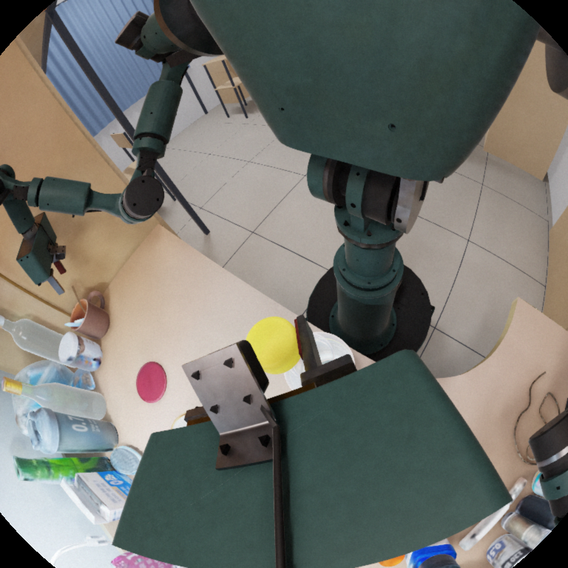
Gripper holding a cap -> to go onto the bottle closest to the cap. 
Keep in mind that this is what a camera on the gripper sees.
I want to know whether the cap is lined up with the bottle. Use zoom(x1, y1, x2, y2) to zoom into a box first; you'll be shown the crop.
zoom(170, 260, 350, 440)
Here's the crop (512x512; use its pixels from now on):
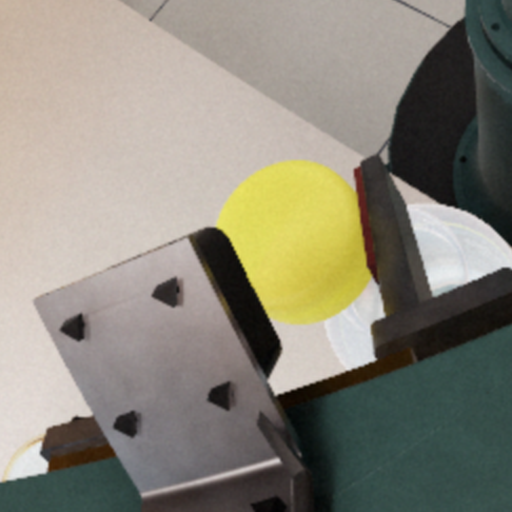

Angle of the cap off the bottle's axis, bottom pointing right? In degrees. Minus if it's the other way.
7

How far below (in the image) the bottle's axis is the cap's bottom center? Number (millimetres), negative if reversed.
-5

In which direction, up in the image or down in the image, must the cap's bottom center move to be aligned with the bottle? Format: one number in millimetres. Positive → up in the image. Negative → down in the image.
-5

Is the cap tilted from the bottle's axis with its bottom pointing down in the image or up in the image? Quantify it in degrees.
6° down

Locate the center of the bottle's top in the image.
(397, 272)

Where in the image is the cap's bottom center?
(307, 251)

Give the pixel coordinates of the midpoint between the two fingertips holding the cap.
(295, 222)

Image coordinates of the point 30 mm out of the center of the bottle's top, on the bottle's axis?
(376, 248)

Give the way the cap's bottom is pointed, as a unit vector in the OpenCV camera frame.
[0.36, 0.53, 0.77]

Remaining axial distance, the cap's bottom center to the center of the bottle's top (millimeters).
Unclear when looking along the axis: about 0 to 14 mm. A look from the side would help.

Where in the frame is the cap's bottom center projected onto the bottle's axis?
(390, 264)

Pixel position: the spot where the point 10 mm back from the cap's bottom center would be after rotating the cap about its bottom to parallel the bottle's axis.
(296, 242)
